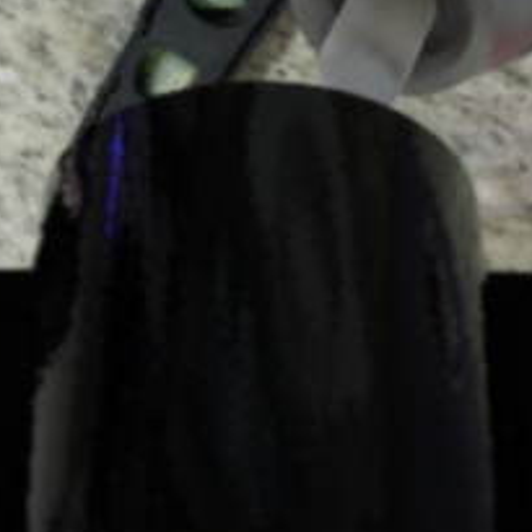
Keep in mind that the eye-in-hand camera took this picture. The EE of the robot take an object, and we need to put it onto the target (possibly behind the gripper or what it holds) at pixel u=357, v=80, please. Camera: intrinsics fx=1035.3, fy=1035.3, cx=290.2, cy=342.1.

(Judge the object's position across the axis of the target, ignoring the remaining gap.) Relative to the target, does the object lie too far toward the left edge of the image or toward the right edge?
It lies too far toward the left edge.
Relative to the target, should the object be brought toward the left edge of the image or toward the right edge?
It should be brought toward the right edge.
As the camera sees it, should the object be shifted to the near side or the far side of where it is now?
the near side
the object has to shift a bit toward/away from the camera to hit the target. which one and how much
toward, 1.4 mm
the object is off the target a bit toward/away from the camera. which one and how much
away, 1.4 mm
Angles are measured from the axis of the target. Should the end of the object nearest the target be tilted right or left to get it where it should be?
right
